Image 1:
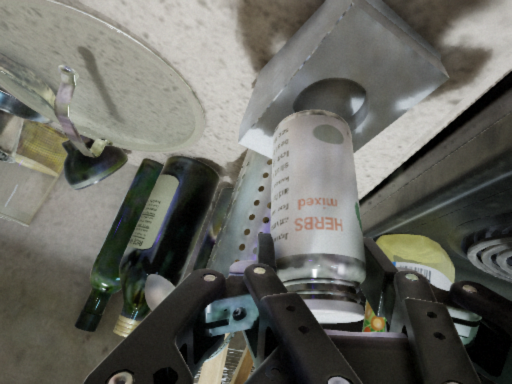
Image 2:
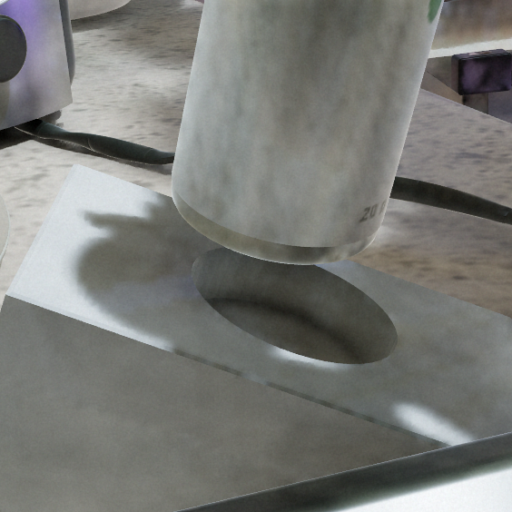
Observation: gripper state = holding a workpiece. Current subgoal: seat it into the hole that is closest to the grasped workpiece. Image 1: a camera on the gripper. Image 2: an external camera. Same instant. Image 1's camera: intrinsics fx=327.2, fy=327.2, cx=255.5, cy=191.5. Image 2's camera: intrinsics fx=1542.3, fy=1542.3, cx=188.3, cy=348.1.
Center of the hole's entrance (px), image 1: (330, 111)
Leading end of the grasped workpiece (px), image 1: (311, 132)
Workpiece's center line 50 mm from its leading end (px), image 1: (314, 207)
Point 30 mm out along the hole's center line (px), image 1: (335, 146)
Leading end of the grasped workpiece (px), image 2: (272, 217)
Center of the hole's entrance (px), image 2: (295, 302)
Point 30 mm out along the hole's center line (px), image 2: (345, 179)
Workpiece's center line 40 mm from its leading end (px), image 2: (312, 43)
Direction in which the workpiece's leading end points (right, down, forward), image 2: [-0.18, 0.83, 0.53]
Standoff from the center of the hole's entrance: 13.8 mm
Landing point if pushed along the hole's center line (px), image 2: (250, 272)
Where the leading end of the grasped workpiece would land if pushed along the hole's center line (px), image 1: (309, 117)
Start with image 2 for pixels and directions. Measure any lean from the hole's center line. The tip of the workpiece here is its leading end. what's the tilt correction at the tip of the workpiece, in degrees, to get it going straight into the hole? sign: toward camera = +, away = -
+5°
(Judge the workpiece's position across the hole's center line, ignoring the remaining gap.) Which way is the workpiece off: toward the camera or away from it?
Away from the camera, 6.1 mm.
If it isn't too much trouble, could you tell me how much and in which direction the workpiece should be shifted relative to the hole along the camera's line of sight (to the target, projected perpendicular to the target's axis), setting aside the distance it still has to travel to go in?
6.1 mm toward the camera
